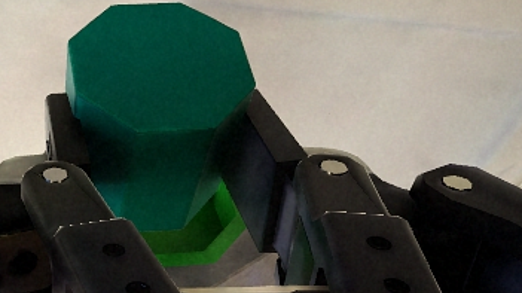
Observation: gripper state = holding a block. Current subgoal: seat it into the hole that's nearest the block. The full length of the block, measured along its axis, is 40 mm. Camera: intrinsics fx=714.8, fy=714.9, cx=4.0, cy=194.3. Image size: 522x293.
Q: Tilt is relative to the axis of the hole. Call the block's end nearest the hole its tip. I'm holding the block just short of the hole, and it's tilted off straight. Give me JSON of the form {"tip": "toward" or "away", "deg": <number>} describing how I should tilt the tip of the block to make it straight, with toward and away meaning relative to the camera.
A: {"tip": "toward", "deg": 11}
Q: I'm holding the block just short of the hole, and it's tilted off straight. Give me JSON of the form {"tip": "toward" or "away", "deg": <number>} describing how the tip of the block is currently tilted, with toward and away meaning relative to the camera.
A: {"tip": "away", "deg": 11}
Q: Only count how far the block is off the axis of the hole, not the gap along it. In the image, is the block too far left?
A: Yes
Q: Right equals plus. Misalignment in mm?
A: -5.6 mm
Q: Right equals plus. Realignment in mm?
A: 5.6 mm
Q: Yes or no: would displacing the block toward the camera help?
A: No
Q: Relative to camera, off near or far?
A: Near
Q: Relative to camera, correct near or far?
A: Far
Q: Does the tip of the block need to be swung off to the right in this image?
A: Yes.
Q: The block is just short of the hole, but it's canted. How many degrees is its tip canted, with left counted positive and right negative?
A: +4°
